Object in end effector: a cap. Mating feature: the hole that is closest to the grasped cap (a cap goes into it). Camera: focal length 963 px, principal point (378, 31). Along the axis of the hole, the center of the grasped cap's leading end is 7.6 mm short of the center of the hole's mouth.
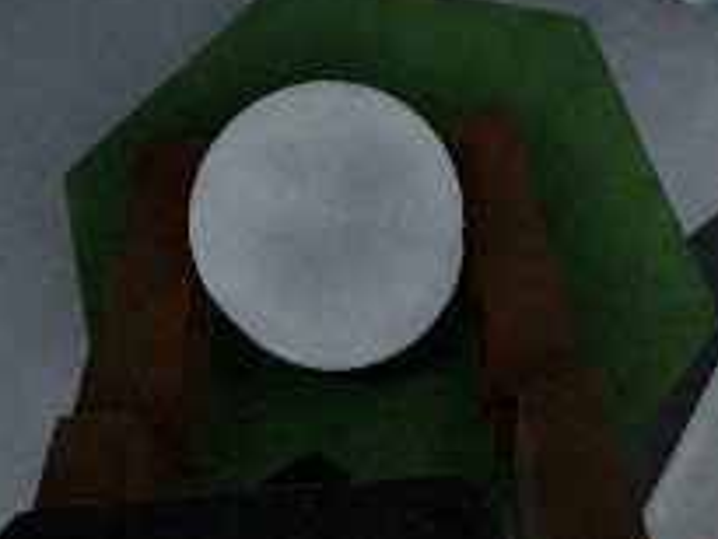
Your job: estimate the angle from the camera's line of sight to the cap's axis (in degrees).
12 deg

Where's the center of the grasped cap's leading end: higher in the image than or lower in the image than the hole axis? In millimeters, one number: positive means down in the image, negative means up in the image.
+1

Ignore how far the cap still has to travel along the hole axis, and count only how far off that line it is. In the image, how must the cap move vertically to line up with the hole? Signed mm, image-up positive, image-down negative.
+1 mm

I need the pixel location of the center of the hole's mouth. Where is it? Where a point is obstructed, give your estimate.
(373, 242)

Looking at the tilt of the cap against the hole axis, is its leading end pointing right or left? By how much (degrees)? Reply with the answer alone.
Left, 1 deg

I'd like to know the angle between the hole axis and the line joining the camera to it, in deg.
15 deg

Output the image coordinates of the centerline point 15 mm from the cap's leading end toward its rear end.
(324, 209)

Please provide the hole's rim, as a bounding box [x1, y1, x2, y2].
[242, 118, 508, 384]

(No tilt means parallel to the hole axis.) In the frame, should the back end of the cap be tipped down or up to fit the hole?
up

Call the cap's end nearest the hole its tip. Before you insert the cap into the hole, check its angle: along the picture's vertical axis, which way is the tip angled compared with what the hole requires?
Up

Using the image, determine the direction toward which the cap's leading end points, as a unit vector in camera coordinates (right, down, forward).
[0.05, 0.39, 0.92]

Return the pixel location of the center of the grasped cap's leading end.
(336, 236)
